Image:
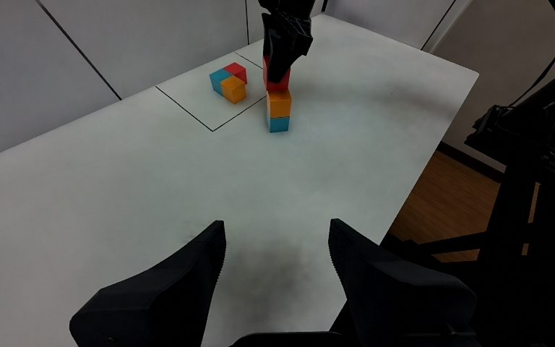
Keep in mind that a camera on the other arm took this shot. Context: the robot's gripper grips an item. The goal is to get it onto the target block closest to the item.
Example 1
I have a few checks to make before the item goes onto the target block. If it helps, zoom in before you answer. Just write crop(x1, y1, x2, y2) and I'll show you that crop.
crop(220, 50, 320, 150)
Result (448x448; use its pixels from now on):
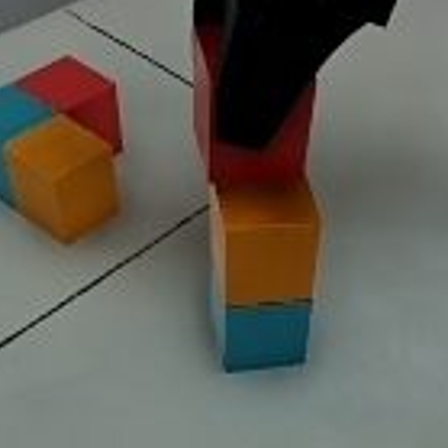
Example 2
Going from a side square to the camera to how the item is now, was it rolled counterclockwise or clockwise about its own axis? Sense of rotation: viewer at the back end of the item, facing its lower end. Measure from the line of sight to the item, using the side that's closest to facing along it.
Counterclockwise
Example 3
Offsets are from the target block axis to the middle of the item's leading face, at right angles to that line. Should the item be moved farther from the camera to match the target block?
No
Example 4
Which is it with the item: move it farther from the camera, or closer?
Move it closer to the camera, 20.7 mm.
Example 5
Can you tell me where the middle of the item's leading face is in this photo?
(246, 153)
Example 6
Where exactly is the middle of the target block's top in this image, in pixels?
(264, 193)
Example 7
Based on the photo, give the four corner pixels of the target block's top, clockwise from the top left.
(209, 167), (302, 160), (322, 221), (224, 229)
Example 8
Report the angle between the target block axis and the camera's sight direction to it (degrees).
55°
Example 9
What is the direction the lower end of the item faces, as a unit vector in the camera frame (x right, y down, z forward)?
[-0.09, 0.52, 0.85]
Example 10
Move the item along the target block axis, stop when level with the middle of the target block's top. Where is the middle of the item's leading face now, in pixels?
(246, 161)
